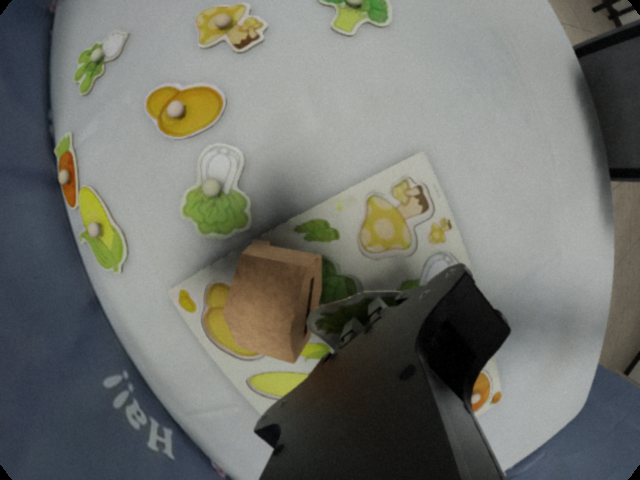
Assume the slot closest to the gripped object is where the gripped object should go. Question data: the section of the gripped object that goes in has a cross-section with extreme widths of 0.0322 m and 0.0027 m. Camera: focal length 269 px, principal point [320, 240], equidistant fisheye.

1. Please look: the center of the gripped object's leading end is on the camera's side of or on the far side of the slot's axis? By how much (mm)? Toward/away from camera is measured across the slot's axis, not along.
Unclear from this view: somewhere between 10 mm to the camera's side and 2 mm to the far side. A closer look or another angle would help.
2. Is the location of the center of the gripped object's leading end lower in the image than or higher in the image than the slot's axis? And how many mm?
lower, 6 mm
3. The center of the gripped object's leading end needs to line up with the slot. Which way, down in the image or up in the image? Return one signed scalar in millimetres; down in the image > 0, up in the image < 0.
-6
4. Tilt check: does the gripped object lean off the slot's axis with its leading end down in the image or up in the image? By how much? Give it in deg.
down, 1°
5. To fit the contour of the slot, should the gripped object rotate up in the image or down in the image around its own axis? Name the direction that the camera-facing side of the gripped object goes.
down
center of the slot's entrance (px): [308, 308]
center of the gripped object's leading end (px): [307, 319]
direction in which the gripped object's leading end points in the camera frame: [-0.97, -0.14, 0.21]
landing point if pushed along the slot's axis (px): [305, 319]
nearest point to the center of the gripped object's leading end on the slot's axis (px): [310, 308]
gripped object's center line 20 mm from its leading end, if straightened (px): [342, 327]
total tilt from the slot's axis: 1°
